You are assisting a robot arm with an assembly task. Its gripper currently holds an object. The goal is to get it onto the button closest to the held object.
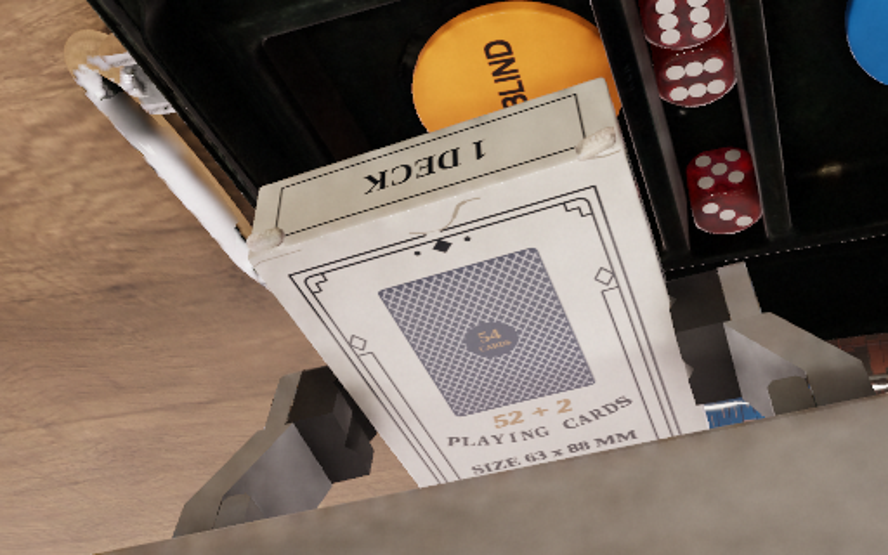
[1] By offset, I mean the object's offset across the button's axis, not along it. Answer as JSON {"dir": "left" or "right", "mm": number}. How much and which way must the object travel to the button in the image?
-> {"dir": "right", "mm": 1.5}
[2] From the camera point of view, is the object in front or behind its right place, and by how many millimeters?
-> Behind, 6.3 mm
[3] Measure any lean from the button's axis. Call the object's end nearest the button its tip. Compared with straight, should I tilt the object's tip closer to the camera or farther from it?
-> Closer to the camera.
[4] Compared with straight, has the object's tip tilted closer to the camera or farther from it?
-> Farther from the camera.
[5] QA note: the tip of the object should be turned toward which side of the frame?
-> Right
